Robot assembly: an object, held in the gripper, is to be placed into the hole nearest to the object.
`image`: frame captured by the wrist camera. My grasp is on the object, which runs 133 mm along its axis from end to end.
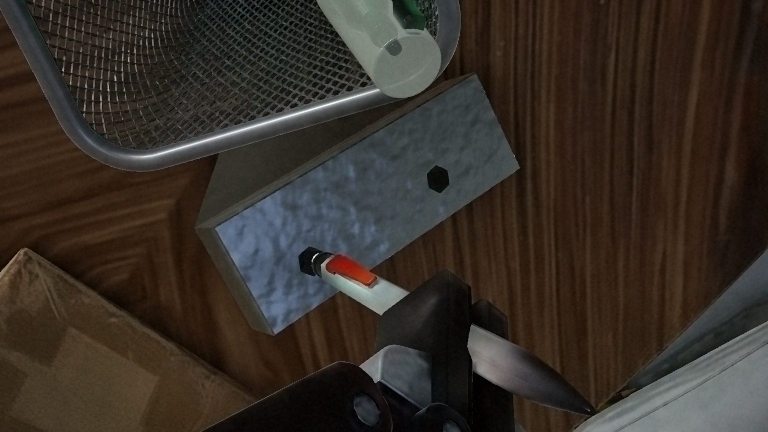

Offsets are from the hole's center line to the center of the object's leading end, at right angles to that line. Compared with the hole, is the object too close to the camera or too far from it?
Too close
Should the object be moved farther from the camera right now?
Yes
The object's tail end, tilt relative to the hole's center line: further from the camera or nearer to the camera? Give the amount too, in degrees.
nearer, 5°
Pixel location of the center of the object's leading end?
(320,262)
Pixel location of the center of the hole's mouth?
(311,261)
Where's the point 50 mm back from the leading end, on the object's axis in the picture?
(384,297)
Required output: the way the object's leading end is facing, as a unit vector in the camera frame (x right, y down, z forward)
[-0.38, -0.12, 0.92]
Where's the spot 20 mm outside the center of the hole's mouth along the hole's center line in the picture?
(338,263)
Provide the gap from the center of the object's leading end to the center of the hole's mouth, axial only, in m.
0.011 m
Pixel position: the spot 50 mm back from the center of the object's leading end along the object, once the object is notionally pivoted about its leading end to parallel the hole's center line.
(402,268)
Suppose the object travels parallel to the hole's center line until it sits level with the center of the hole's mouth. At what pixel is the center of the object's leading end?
(306,261)
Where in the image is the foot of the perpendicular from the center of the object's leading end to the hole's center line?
(326,262)
